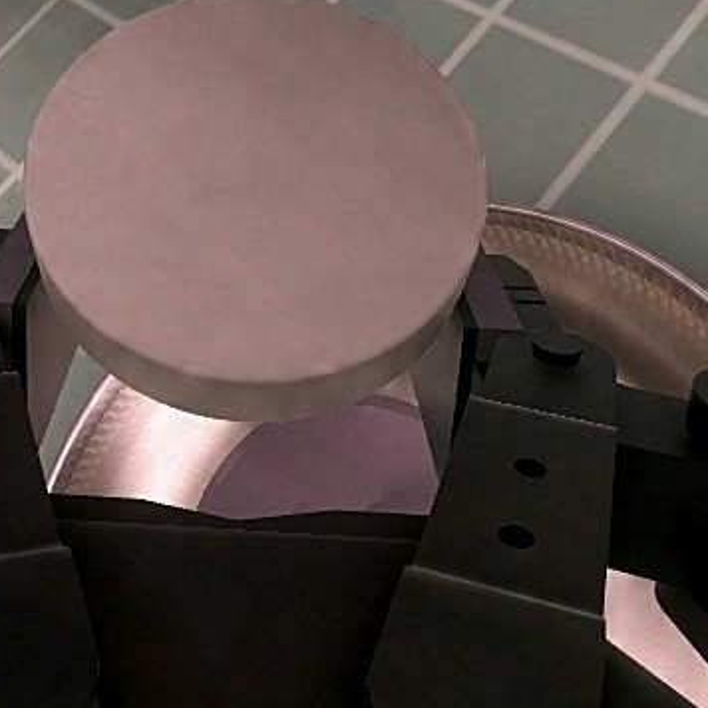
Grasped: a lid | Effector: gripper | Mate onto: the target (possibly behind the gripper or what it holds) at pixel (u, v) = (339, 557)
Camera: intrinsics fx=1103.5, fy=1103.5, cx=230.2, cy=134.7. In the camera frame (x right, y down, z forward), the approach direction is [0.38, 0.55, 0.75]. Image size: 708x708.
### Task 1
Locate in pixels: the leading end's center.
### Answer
(252, 213)
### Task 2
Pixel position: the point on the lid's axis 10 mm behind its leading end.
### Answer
(255, 169)
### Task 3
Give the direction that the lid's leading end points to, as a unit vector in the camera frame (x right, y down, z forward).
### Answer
[-0.01, 0.57, 0.82]
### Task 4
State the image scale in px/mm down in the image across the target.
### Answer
7.9
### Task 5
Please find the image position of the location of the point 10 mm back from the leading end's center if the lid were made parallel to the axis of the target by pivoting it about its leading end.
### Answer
(221, 170)
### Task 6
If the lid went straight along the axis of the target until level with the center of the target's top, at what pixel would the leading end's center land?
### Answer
(343, 339)
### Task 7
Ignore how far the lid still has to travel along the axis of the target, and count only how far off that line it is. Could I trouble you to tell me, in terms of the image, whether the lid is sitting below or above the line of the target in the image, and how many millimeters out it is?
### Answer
Above, 31 mm
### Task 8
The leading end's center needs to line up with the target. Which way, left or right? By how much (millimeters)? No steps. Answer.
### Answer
3 mm left
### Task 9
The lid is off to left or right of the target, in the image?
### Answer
Right
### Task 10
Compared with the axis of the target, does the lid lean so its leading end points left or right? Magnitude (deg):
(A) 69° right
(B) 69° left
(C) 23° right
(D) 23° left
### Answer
D
